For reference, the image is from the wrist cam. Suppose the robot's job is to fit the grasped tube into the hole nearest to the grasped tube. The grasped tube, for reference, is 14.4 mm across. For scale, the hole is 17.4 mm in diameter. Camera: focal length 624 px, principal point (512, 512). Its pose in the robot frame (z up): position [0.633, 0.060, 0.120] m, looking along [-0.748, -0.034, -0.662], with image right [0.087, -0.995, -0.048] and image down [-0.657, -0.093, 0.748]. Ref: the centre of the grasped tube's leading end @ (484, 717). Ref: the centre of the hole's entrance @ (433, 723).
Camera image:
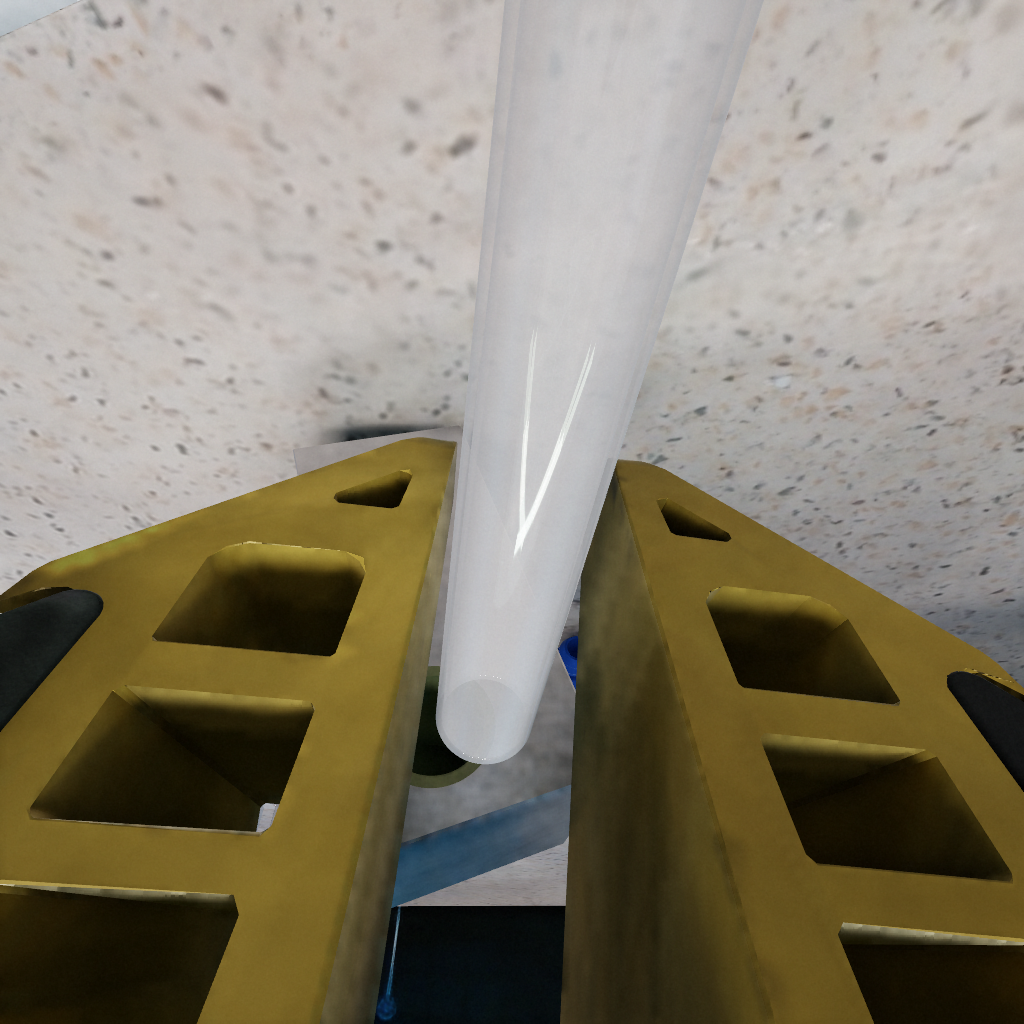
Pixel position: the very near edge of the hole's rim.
(425, 775)
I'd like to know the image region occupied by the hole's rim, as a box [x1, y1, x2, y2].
[381, 675, 484, 775]
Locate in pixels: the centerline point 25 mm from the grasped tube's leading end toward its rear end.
(504, 617)
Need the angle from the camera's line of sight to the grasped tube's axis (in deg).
28
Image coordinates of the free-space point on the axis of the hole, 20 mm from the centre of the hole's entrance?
(436, 668)
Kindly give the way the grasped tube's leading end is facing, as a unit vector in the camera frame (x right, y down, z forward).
[-0.13, 0.72, 0.68]
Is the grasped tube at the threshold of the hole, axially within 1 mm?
no
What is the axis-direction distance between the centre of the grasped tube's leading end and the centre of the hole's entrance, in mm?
14
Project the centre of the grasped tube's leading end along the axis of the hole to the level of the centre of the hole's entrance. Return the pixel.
(477, 752)
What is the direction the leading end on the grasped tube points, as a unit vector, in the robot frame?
[-1.00, 0.04, 0.09]
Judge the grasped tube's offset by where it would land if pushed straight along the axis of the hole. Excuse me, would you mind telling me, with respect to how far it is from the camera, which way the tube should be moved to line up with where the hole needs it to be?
Farther from the camera
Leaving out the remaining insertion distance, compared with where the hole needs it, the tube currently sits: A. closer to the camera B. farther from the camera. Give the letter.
A
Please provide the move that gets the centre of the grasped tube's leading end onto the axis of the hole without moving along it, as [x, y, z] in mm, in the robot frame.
[0.2, 7.8, -4.3]
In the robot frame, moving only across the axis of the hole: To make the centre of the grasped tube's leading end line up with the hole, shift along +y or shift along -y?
+y
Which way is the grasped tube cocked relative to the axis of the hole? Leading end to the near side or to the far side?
near side
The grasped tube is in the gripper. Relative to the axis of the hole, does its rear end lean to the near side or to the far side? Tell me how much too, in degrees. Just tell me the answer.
5 deg to the far side
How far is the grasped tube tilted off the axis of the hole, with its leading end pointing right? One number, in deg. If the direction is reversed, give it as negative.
-1
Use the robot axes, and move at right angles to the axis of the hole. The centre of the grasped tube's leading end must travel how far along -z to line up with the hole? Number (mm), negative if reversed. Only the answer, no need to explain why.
4
